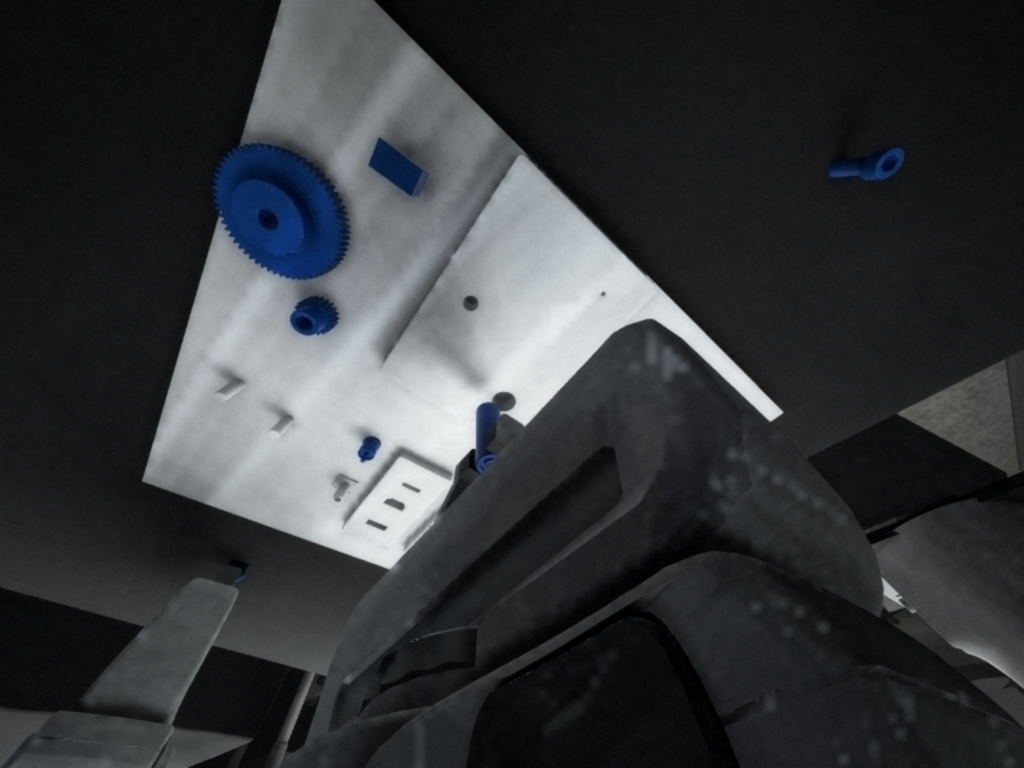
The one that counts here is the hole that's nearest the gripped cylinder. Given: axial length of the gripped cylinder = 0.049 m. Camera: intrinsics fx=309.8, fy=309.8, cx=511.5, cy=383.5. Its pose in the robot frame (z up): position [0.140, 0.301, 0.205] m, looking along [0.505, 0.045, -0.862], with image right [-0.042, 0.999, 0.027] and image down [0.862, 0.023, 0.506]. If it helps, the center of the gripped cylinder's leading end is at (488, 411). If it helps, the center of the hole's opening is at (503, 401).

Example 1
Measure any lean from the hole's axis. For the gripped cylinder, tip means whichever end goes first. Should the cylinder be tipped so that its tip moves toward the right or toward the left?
Its tip should move toward the right.
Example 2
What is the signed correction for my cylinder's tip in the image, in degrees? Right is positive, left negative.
4°
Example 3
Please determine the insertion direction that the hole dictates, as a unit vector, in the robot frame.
[0.00, 0.00, -1.00]
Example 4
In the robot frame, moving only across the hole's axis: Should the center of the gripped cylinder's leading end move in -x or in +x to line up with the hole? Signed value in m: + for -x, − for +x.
-0.0018
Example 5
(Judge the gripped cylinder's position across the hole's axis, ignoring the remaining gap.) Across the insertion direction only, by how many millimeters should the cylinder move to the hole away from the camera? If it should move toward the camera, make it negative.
+1.7 mm
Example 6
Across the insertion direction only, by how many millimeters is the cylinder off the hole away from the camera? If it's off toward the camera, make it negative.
-1.7 mm
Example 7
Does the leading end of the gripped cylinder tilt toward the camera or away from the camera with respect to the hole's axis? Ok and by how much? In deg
Away, 1°
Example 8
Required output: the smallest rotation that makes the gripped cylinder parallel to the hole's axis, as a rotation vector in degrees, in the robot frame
[4, 1, 0]
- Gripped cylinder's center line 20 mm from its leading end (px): (489, 430)
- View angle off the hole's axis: 34°
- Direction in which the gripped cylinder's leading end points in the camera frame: [-0.09, -0.49, 0.86]
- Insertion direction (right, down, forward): [-0.03, -0.51, 0.86]
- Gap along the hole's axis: 0.0152 m
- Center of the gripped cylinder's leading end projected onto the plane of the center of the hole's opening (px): (489, 399)
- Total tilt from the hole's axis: 4°
